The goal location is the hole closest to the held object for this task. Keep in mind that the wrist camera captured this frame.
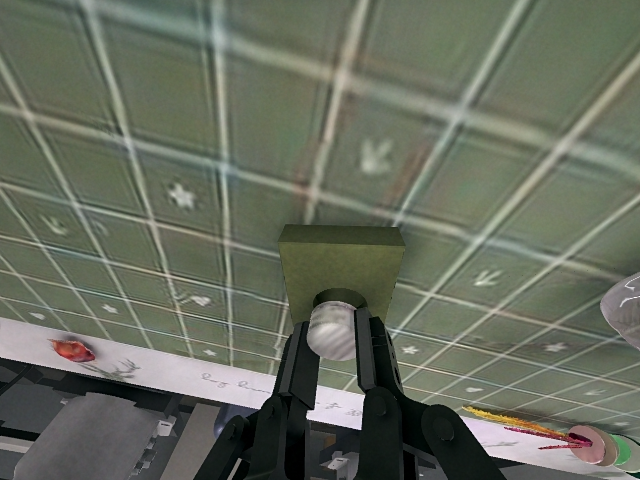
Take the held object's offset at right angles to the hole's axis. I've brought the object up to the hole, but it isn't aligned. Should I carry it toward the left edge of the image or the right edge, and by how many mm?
The right edge, 1.6 mm
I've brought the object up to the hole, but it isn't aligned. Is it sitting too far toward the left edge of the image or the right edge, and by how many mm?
The left edge, 1.6 mm
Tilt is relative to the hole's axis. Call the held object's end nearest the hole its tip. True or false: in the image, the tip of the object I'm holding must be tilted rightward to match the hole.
False
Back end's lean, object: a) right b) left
b
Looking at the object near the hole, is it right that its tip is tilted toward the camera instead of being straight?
No
